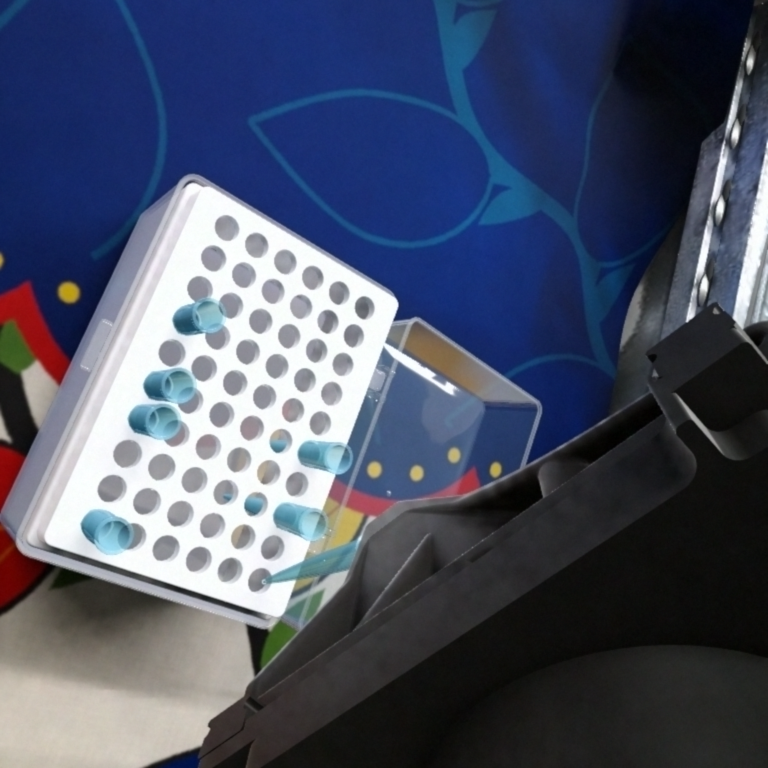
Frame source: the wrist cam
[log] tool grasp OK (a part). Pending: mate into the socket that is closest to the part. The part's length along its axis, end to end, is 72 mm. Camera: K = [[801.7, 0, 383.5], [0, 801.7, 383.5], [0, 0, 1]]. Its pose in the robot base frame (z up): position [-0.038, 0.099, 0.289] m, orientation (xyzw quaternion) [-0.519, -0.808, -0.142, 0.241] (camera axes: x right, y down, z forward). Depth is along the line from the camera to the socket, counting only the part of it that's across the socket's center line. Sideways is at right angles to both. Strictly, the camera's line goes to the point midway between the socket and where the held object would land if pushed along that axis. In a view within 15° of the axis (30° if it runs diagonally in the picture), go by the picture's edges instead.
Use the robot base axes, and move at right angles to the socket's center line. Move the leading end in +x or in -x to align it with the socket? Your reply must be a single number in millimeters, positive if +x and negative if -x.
0.4
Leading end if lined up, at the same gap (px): (264, 583)
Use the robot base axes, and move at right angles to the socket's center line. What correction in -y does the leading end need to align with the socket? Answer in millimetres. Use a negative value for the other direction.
-0.1
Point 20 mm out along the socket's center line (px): (288, 594)
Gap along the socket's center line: 2.9 mm
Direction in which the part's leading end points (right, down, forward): [-0.62, 0.33, 0.71]
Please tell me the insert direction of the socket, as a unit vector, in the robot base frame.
[0.00, 0.00, -1.00]
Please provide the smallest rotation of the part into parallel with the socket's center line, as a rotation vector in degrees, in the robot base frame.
[0, 20, 0]
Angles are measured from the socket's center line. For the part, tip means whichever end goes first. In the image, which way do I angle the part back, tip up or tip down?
Tip up
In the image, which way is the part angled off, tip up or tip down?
Tip down
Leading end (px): (264, 581)
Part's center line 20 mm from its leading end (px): (300, 571)
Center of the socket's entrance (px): (260, 581)
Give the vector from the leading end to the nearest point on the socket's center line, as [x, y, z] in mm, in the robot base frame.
[0.4, 0.1, 0.0]
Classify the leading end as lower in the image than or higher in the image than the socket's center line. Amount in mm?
0.4 mm higher
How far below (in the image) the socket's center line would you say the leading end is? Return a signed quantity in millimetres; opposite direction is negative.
-0.4
